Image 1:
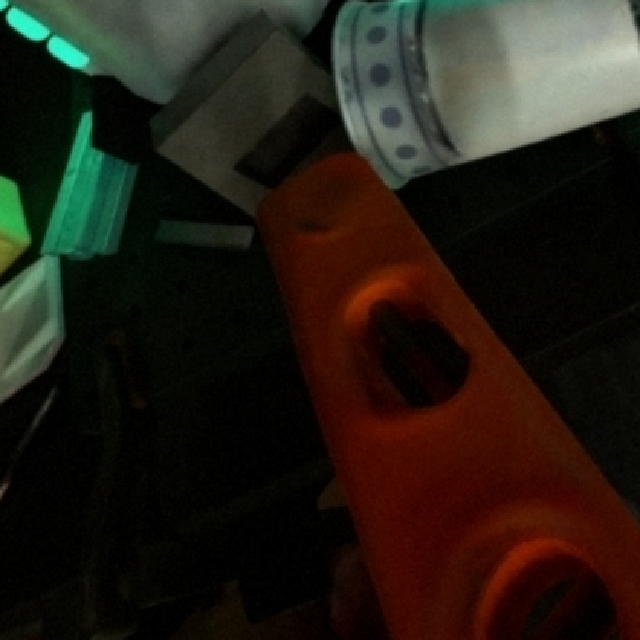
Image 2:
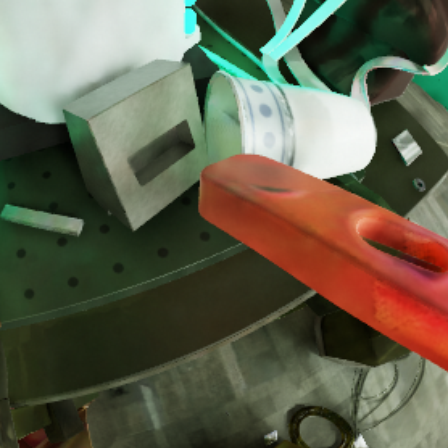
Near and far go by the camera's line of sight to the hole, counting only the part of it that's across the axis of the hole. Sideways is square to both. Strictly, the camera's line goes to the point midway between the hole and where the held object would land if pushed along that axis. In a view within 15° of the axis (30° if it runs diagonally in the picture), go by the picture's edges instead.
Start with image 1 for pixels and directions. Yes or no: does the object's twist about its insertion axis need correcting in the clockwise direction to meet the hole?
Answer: No
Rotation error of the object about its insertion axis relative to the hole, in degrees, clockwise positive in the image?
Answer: +19
